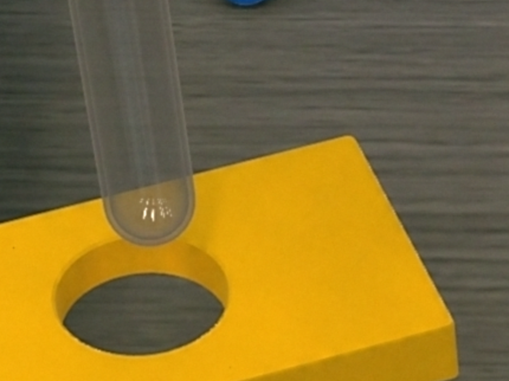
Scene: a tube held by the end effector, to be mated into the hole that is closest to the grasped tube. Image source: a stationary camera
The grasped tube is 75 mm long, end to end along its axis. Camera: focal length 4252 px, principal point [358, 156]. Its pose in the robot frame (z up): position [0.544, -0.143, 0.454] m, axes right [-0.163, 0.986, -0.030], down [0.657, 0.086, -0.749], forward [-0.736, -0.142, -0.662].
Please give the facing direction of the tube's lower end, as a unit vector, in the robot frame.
[0.04, 0.07, -1.00]
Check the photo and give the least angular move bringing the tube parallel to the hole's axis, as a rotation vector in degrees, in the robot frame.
[-4, 3, 0]
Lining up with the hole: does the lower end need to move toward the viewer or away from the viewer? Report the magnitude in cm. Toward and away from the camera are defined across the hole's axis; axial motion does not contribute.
0.5 cm toward
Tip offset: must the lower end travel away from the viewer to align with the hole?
no
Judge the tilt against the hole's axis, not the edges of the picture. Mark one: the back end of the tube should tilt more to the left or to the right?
right
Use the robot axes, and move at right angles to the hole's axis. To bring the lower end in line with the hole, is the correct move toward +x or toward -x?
+x
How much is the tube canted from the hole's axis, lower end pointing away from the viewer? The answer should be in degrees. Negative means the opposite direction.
-3
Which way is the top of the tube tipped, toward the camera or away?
away
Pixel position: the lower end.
[155, 236]
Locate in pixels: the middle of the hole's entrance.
[141, 292]
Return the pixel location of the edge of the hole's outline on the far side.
[136, 234]
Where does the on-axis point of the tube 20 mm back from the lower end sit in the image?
[135, 109]
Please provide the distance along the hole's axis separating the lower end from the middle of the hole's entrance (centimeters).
0.5
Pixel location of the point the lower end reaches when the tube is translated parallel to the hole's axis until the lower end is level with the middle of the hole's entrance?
[157, 263]
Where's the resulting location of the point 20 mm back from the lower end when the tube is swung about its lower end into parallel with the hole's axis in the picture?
[144, 114]
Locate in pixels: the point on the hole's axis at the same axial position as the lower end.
[139, 265]
